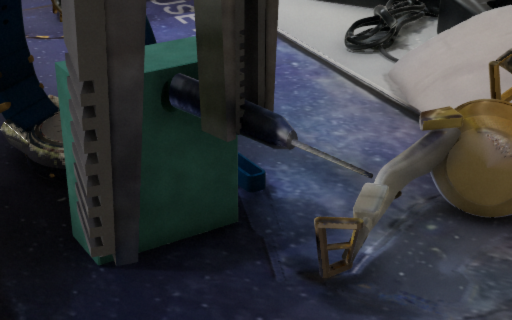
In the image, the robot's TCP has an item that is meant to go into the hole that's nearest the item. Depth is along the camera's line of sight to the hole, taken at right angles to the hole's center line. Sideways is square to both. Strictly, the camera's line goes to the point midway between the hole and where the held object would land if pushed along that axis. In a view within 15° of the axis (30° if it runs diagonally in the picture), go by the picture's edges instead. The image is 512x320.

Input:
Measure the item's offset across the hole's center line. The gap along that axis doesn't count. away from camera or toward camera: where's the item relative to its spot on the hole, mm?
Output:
toward camera, 4.7 mm
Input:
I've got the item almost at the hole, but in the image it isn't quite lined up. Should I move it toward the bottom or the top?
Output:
bottom
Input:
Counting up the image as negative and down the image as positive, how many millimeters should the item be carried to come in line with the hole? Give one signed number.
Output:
+2.5 mm
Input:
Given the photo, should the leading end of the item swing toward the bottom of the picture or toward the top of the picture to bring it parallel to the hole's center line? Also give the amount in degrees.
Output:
Up, 8°
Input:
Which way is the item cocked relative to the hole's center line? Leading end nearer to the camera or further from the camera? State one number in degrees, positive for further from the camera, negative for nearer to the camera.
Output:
-9
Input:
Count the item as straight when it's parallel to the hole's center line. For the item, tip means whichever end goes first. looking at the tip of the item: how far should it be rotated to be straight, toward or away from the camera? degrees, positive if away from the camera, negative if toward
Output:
+9°
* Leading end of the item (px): (177, 89)
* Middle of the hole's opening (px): (172, 95)
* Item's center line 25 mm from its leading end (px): (226, 110)
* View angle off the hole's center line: 34°
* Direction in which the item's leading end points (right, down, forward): [-0.70, -0.32, 0.64]
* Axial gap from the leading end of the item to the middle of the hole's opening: 7.8 mm
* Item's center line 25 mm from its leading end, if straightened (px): (213, 114)
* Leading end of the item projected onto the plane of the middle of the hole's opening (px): (166, 82)
